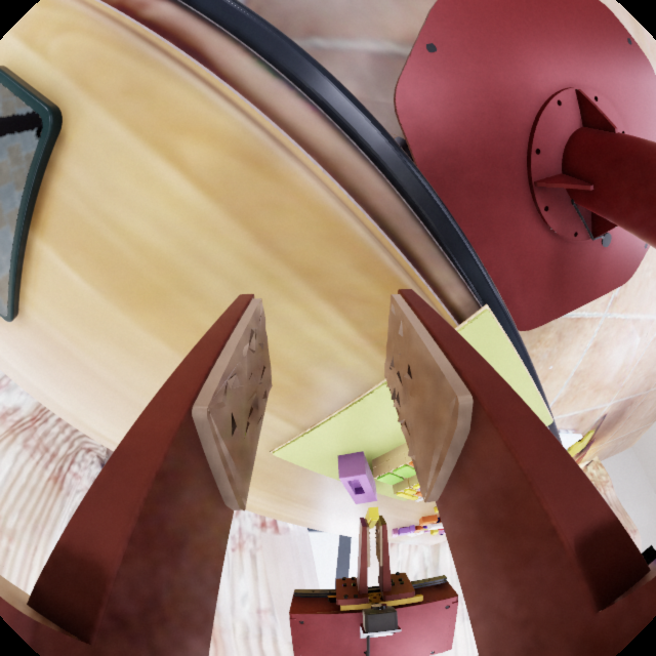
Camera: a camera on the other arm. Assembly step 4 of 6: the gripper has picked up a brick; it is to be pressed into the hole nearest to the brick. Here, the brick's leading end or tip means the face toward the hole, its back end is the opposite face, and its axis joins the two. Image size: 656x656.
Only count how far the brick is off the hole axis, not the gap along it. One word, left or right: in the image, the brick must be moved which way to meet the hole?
left
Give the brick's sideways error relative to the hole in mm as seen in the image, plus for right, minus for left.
+9.9 mm
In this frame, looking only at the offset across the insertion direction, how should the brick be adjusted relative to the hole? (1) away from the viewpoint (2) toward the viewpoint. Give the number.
2
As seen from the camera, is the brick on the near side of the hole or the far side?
far
